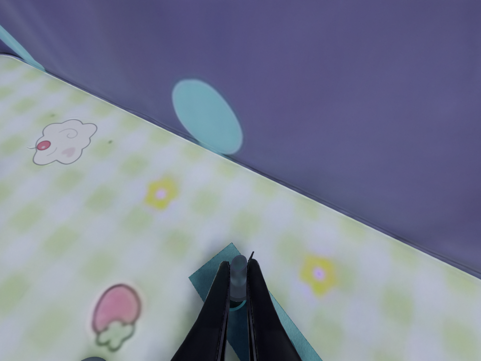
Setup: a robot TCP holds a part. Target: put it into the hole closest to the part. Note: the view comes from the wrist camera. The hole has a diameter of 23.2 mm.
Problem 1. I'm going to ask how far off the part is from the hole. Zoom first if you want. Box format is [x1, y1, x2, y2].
[180, 230, 290, 340]
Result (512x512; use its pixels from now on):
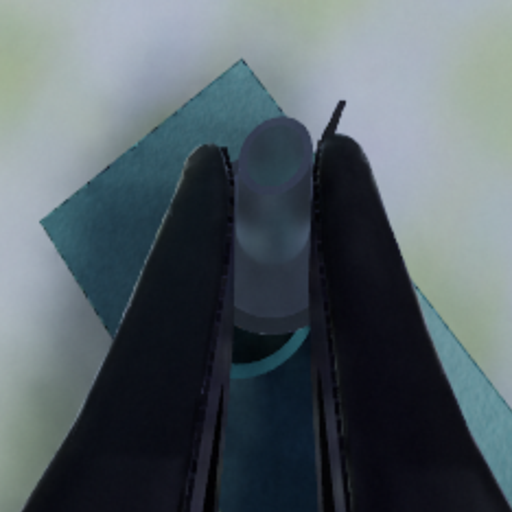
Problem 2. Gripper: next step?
Tilt the part's rear end 5° toward the bottom of the picture, pivoting on its leading end. Move the part 4.4 mm to the left and 4.1 mm toward the bottom of the picture. Then guide it straight in.
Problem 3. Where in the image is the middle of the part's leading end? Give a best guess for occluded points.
(272, 239)
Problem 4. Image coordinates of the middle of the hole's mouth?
(237, 278)
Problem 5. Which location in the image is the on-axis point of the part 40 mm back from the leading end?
(274, 169)
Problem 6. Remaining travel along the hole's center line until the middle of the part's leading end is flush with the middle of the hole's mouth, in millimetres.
Hard to tell from nearly end-on: probably 12 to 28 mm. A look from the side would settle it.
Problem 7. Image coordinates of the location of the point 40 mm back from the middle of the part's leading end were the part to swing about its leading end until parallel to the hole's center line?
(281, 216)
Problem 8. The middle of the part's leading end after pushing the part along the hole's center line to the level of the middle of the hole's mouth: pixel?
(269, 245)
